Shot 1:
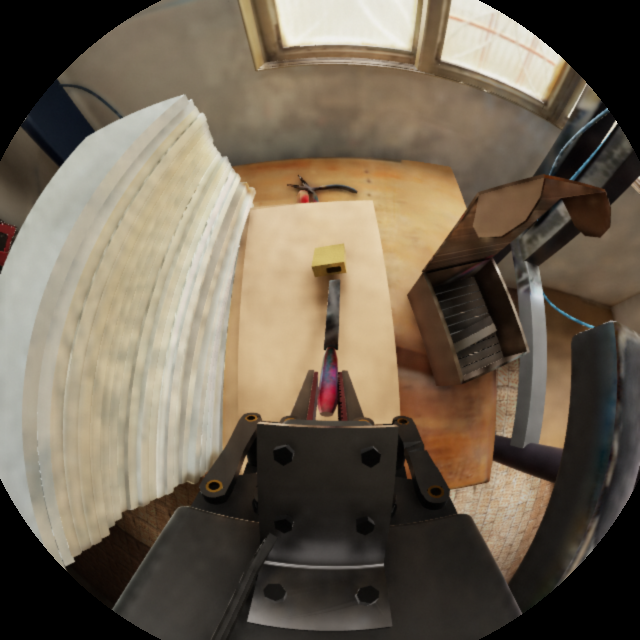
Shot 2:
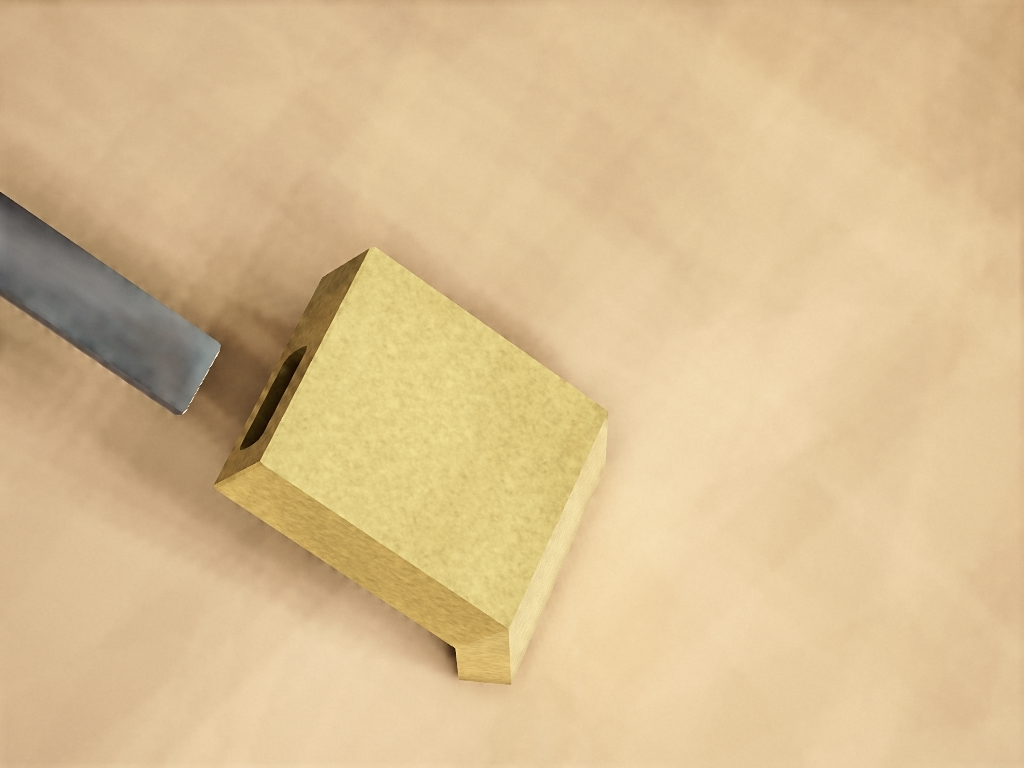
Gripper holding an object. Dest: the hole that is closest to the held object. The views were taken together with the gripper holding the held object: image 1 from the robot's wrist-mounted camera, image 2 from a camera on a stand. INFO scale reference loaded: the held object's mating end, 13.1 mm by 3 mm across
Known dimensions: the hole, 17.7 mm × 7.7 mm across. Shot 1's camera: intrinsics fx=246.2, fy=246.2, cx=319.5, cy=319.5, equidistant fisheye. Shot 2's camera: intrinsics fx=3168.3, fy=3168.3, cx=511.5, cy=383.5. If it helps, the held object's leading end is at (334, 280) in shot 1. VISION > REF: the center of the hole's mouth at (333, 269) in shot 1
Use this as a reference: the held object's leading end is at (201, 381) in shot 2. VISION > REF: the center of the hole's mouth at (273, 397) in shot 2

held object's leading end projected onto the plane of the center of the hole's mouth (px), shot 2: (245, 411)
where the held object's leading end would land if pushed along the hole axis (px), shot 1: (335, 276)
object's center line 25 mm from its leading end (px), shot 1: (334, 294)

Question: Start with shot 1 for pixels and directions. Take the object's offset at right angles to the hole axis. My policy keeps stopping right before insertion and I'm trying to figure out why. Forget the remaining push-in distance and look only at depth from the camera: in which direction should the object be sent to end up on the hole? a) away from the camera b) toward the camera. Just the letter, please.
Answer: b
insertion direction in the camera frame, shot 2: [0.78, 0.55, 0.30]

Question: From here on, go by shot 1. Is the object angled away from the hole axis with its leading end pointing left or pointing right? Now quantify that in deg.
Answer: 0.2° right
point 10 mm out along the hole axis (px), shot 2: (217, 359)
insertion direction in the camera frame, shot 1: [0.07, -0.72, 0.69]

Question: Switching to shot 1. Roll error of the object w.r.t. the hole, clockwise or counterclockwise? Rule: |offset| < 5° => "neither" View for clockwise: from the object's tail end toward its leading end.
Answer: neither
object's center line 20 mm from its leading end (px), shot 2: (89, 305)

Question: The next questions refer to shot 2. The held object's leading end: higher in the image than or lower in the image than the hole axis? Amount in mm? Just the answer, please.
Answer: 3.9 mm lower

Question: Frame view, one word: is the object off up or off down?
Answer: down
